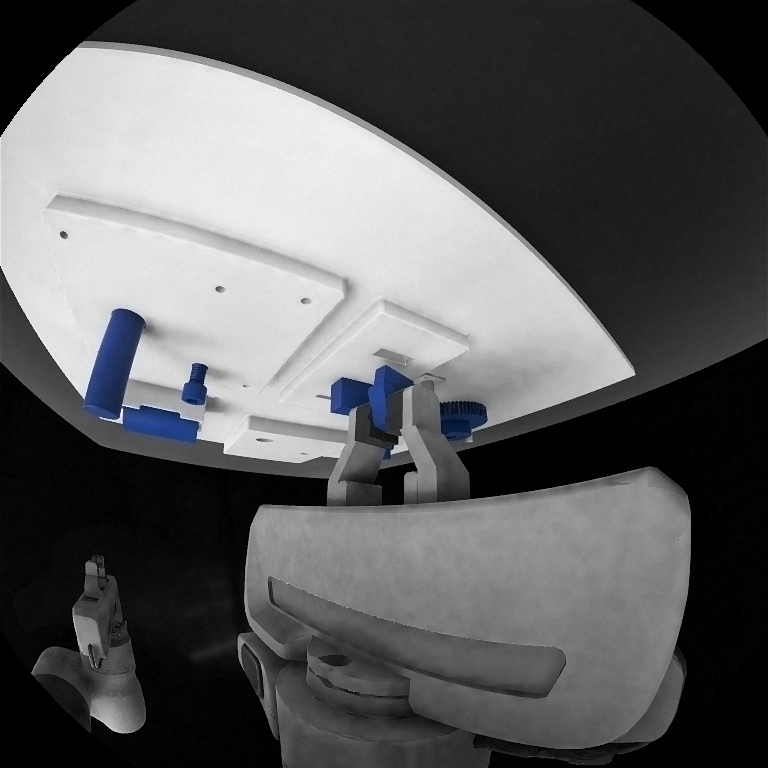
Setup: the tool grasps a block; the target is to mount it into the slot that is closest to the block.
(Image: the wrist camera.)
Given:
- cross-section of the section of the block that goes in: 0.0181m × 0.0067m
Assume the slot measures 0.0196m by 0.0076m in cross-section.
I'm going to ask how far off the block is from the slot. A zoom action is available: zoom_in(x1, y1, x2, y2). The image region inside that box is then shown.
zoom_in(330, 330, 430, 430)
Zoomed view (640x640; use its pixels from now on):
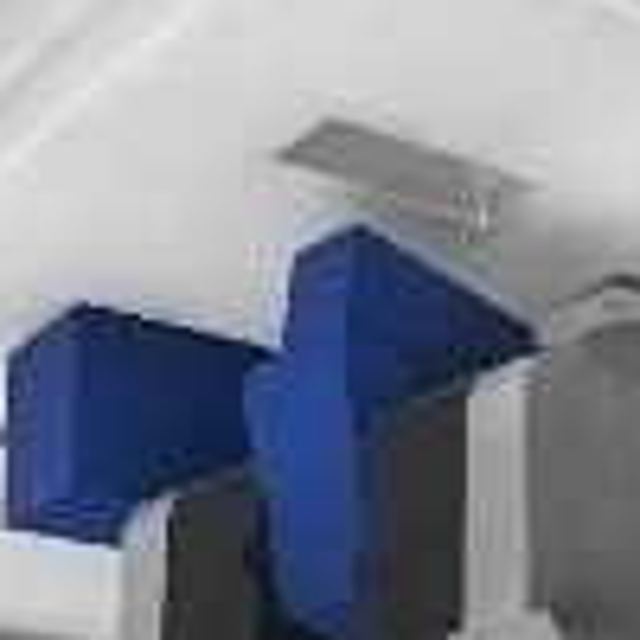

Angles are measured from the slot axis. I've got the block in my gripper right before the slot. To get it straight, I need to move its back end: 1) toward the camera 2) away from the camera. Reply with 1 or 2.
2

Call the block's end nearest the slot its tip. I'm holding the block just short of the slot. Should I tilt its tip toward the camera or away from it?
Toward the camera.

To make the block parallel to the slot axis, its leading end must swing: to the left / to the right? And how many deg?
left, 7 degrees

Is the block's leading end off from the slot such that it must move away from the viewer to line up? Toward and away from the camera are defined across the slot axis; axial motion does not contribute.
no

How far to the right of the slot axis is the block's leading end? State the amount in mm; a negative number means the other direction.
-0.1

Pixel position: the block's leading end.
[416, 292]

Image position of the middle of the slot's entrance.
[412, 175]

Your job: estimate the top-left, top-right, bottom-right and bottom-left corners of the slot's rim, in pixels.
[269, 162], [332, 117], [550, 188], [484, 227]

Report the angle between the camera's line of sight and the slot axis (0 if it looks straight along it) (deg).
63 degrees

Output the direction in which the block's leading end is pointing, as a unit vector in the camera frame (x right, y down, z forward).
[0.10, -0.86, 0.49]

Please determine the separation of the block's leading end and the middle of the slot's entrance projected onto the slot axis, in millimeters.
7.6 mm

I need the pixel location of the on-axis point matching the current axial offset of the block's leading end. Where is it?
[417, 271]

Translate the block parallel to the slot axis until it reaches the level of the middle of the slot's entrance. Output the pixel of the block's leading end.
[411, 198]
